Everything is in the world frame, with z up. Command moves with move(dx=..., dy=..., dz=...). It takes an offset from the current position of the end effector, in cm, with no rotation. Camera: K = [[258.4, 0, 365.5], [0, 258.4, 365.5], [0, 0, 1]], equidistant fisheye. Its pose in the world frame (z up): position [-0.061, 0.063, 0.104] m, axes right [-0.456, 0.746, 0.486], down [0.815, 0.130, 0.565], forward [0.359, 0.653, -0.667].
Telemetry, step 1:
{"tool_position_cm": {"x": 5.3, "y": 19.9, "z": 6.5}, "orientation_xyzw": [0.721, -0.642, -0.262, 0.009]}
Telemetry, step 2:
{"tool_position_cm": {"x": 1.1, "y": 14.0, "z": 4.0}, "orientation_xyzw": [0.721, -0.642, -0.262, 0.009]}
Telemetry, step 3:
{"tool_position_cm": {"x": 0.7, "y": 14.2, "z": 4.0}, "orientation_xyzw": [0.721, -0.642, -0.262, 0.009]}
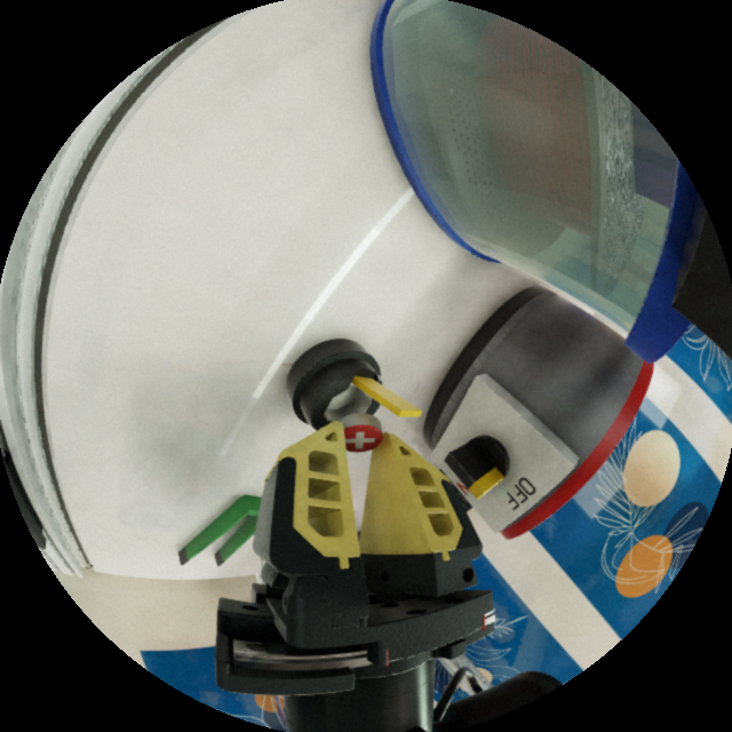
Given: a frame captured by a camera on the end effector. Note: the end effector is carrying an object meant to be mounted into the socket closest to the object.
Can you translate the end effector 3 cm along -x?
move(dx=-3.0, dy=0.0, dz=0.0)

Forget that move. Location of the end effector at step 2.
{"x": 1.1, "y": 14.0, "z": 4.0}
